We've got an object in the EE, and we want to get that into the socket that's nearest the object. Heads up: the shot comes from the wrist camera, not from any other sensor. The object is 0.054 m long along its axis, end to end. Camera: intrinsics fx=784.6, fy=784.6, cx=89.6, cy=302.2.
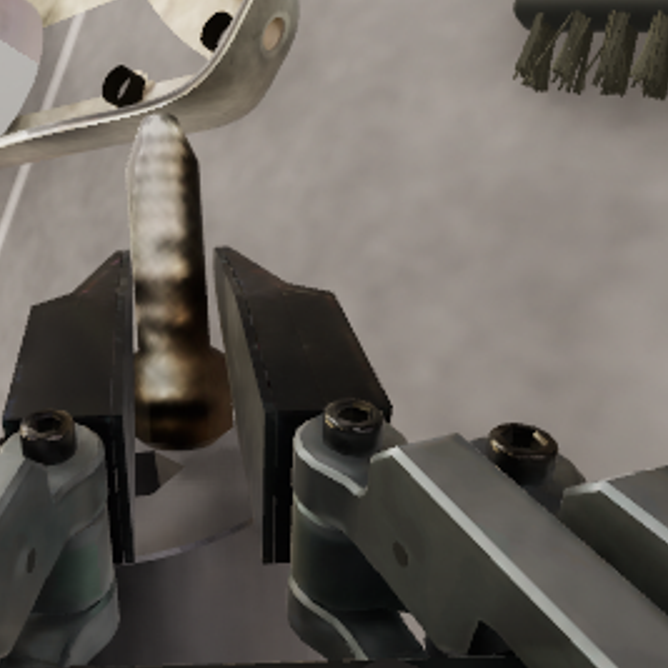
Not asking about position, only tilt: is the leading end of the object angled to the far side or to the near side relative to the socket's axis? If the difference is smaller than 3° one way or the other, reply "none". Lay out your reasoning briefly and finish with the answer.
If it were straight, the object would be seen about 70° from end-on
It's seen about 75° from end-on
Its tail end leans 75 - 70 = 5° to the far side, so its leading end points to the near side
Final answer: near side
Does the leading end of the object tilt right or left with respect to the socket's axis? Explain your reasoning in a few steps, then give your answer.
Leading end at (180, 444)
50 mm back along its center line: (160, 143)
If it were straight, that would be at (130, 145)
The difference has a component of 31.7 px right
At about 6.24 px/mm, that's 31.7 / 6.24 = 5.1 mm
Its tail end leans asin(5.1 / 50) = 6° that way, so its leading end points left
Final answer: left
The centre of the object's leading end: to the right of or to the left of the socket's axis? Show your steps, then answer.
Leading end at (180, 444), socket at (120, 475)
Gap along the axis ≈ 4.3 mm
Pushed straight in, it lands at (184, 468)
Its miss has a component of 63.7 px right
Scale that way ≈ 5.89 px/mm
Offset = 63.7 / 5.89 = 10.8 mm
Final answer: right
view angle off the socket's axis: 69°
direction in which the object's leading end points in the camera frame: [0.07, 0.99, 0.07]
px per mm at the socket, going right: 5.8
